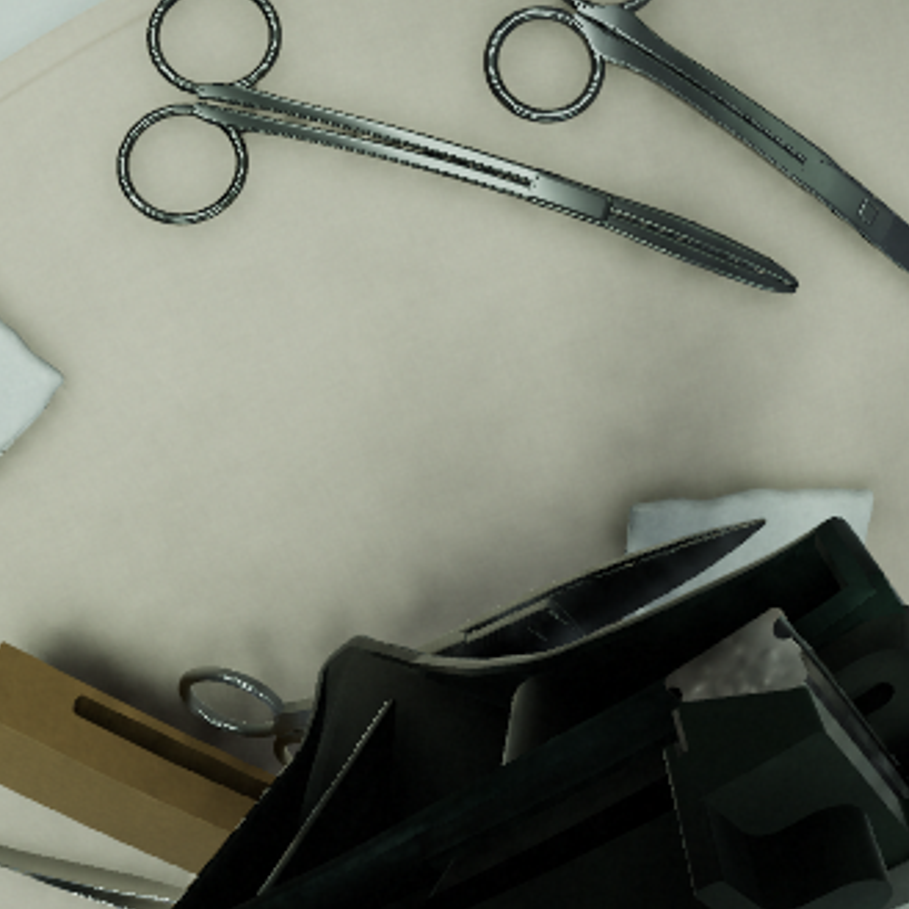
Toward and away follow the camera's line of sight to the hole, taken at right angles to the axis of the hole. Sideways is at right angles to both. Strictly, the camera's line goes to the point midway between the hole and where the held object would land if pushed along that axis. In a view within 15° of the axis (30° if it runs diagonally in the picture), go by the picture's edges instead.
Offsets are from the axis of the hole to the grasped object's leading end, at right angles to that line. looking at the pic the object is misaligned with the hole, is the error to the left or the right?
to the right

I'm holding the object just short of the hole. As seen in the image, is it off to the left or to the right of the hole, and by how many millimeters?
To the right, 11.0 mm

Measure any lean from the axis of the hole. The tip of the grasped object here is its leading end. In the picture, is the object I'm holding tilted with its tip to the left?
Yes

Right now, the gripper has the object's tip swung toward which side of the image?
Left

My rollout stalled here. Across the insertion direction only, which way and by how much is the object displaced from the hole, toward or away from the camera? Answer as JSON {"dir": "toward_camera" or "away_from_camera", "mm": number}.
{"dir": "away_from_camera", "mm": 13.5}

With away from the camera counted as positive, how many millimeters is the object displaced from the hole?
13.5 mm

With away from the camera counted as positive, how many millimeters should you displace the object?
-13.5 mm
